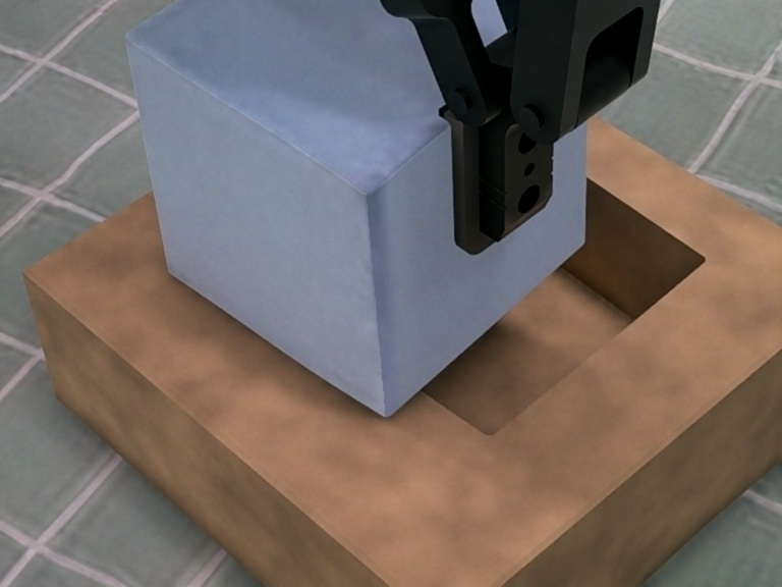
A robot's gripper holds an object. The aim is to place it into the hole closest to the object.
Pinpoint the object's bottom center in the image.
(382, 256)

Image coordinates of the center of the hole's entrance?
(486, 260)

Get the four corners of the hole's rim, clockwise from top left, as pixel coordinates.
(254, 266), (487, 110), (720, 255), (484, 441)

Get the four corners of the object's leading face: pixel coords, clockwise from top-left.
(166, 273), (380, 114), (596, 240), (382, 424)

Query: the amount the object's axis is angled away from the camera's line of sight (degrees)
44.5

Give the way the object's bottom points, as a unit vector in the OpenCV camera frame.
[0.06, 0.68, 0.73]

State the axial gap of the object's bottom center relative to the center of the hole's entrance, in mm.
1

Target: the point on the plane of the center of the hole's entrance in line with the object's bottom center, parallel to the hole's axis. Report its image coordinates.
(382, 259)

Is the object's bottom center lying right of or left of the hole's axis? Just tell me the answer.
left

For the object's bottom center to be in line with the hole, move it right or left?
right

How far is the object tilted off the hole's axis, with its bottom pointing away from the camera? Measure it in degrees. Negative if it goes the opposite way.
1.0

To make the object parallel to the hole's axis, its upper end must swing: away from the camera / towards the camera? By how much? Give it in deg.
1.0° away

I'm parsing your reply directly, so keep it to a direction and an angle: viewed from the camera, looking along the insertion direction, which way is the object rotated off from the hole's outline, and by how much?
counterclockwise 3.2°

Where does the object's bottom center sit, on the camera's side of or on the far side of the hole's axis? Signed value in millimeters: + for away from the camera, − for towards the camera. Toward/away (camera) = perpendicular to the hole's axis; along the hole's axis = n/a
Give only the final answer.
1

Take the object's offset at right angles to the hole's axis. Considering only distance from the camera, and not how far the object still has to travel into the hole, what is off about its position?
It is too far from the camera

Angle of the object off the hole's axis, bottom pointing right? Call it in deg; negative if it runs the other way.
0.9
